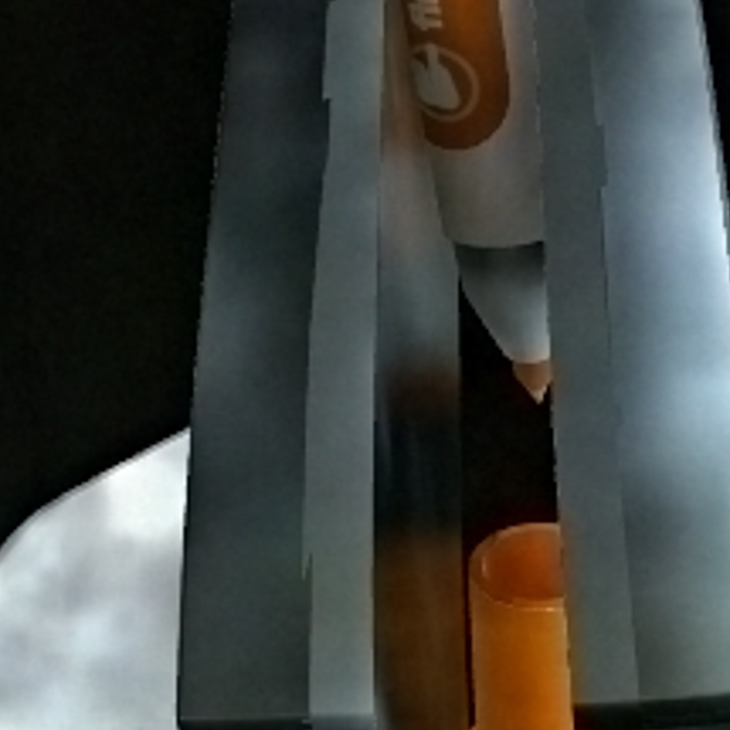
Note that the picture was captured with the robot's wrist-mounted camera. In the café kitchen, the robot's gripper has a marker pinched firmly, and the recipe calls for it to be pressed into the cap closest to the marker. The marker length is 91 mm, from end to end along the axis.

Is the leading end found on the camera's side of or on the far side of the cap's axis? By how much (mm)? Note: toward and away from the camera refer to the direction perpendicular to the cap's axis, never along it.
4.3 mm to the camera's side

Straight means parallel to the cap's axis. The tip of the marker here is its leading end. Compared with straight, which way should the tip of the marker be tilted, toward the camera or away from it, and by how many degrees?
Toward the camera, 11.3°

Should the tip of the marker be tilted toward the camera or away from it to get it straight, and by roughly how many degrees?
Toward the camera, 11.3°

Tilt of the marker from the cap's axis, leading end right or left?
right

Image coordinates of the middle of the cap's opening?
(540, 563)

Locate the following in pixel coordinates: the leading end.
(539, 404)

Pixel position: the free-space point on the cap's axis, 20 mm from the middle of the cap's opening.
(536, 316)

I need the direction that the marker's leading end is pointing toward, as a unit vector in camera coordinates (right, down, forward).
[0.13, 0.84, 0.52]

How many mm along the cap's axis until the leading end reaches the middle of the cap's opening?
16.0 mm

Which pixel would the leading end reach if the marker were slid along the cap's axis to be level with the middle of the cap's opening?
(542, 601)

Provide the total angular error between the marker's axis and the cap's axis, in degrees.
12.5
